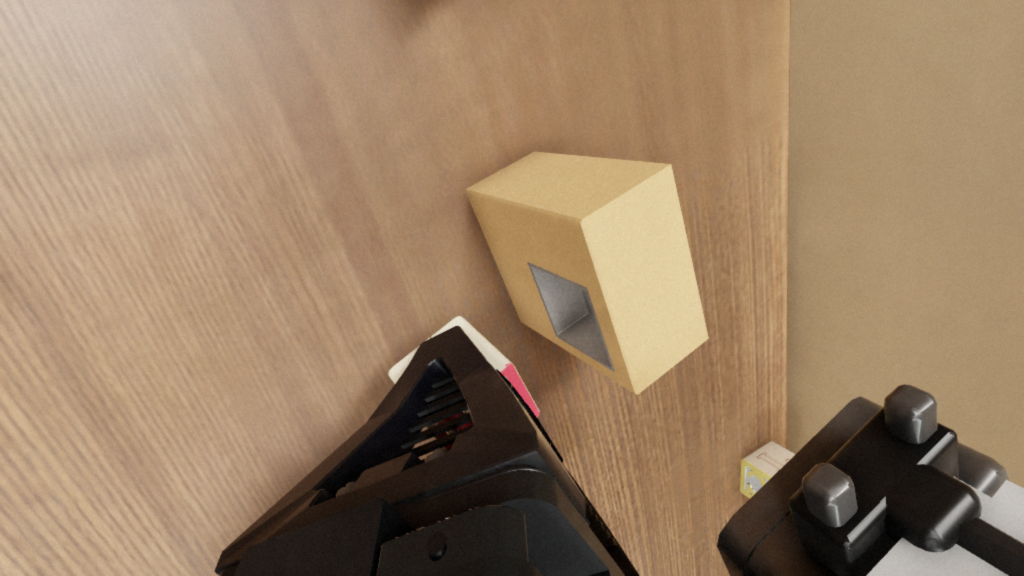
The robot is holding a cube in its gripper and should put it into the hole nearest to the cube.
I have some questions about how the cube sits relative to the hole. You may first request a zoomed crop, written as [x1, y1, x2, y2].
[340, 170, 630, 460]
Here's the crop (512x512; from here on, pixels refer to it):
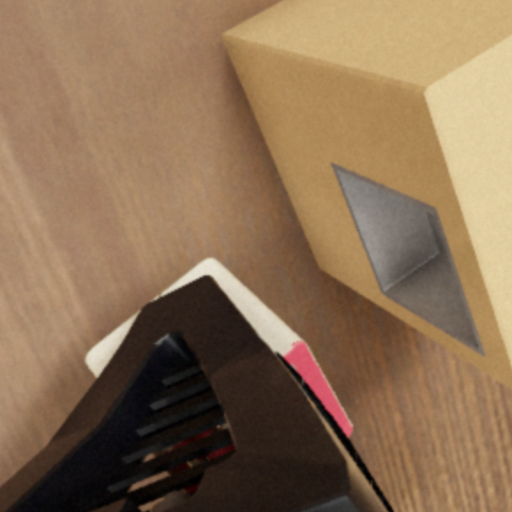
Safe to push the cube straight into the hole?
Not yet. Tilt the cube's tail end 5 degrees toward the top of the picture and 5 degrees to the near side, pivoting on its leading end. Roll it 12 degrees counterclockwise, as seen from its tail end. Then slide it straight in.
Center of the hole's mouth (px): (405, 256)
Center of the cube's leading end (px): (283, 341)
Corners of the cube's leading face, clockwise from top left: (211, 252), (304, 338), (356, 431), (267, 344)
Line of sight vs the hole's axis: 68 degrees
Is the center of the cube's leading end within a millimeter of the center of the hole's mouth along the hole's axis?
No
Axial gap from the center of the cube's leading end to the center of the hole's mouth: 30 mm
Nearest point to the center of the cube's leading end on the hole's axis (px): (283, 340)
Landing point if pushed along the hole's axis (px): (406, 257)
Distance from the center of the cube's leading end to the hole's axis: 0 mm
